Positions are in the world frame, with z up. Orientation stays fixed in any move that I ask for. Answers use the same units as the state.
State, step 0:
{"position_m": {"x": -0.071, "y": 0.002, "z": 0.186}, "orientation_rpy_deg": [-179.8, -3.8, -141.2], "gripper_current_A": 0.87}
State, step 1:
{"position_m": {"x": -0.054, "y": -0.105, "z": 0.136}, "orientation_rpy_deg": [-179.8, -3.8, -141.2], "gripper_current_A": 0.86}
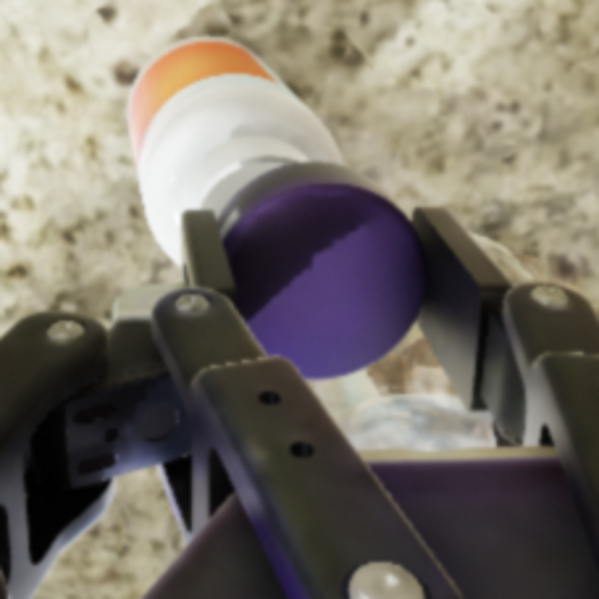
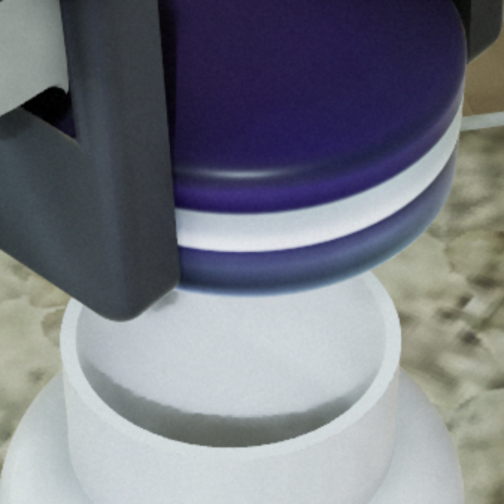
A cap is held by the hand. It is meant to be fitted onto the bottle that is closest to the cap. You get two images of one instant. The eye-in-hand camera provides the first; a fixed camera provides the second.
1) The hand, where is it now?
{"x": -0.054, "y": -0.105, "z": 0.136}

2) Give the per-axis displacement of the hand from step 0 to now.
{"x": 0.017, "y": -0.107, "z": -0.050}

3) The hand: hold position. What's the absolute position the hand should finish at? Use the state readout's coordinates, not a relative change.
{"x": -0.054, "y": -0.105, "z": 0.136}
